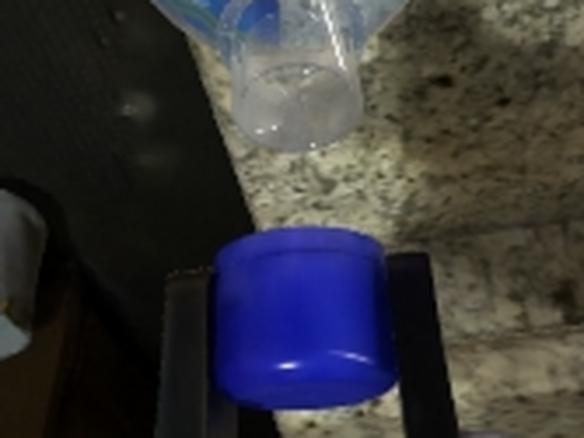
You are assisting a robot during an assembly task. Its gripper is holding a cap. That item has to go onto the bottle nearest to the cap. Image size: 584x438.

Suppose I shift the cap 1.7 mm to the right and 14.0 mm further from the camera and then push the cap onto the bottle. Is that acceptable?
No. That move goes the wrong way. Swing the cap's rear end 12° nearer to the camera, pivoting on its leading end. Move the cap 1.7 mm to the right and 14.0 mm nearer to the camera. Then push it straight on.

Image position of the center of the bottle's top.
(297, 108)

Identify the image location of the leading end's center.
(300, 260)

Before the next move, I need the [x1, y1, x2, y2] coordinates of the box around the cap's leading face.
[213, 224, 386, 288]

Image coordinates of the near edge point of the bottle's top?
(294, 57)

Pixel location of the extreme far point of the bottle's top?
(300, 153)

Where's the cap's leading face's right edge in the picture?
(385, 254)

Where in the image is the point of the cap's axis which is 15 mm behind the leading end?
(305, 348)

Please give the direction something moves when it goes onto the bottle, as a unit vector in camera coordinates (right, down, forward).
[-0.05, -0.68, 0.73]

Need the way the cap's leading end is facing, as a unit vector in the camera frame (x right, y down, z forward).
[-0.04, -0.81, 0.58]

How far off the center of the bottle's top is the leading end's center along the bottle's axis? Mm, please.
24.0 mm

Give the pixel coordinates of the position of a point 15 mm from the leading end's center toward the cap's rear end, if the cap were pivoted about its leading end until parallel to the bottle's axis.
(305, 341)

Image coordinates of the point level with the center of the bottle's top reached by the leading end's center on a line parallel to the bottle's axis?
(292, 158)
